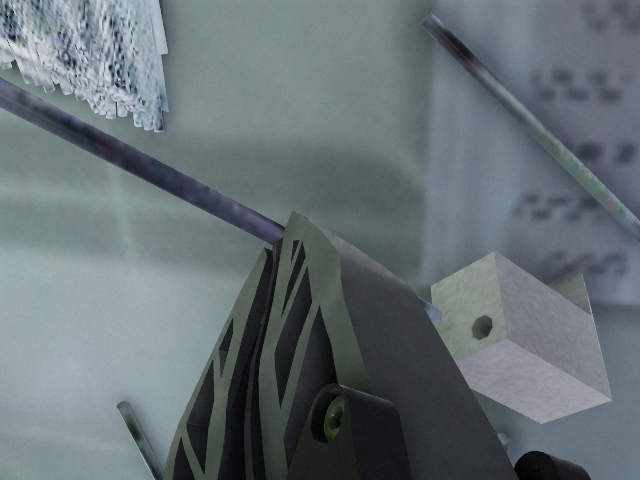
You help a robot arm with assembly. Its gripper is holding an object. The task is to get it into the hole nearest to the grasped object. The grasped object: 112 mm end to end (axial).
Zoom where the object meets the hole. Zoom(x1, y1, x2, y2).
zoom(410, 280, 530, 400)
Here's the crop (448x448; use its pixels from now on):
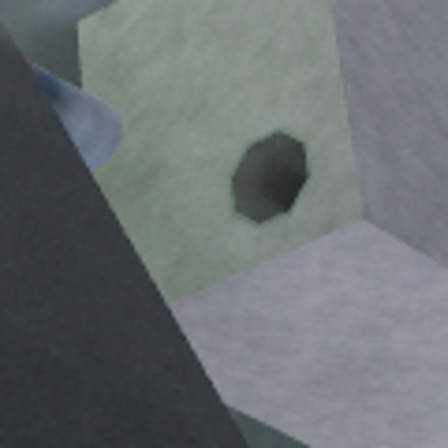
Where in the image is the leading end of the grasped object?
(96, 137)
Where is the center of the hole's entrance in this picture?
(269, 177)
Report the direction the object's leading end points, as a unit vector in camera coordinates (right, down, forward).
[0.80, 0.42, 0.43]
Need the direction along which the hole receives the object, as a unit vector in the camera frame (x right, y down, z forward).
[0.76, 0.44, 0.48]
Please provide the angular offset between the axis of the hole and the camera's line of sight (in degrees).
45.5°
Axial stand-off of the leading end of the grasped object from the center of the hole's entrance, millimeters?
12.5 mm
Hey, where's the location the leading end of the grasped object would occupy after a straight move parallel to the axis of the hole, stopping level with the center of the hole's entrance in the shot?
(226, 210)
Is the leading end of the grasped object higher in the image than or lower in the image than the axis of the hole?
lower
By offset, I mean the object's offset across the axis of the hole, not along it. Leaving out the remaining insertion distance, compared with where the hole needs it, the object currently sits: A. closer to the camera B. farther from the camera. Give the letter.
B
